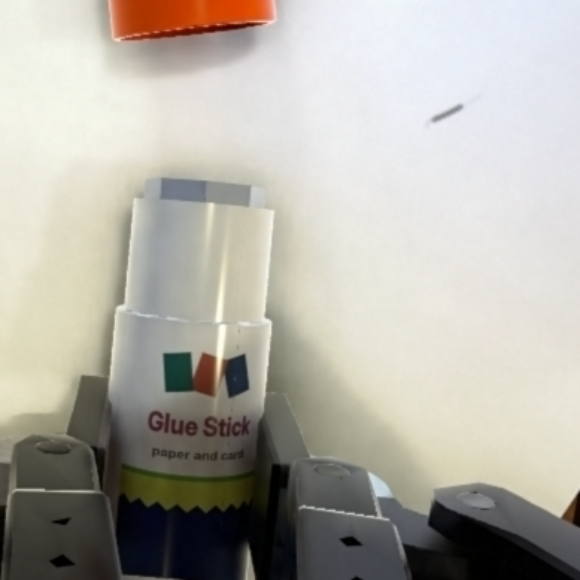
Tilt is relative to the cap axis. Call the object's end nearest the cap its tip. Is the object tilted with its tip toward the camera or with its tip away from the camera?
It's tilted 10° with its tip away from the camera.
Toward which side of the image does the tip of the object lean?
Right
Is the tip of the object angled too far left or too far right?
Too far right
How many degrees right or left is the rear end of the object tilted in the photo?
11° left.
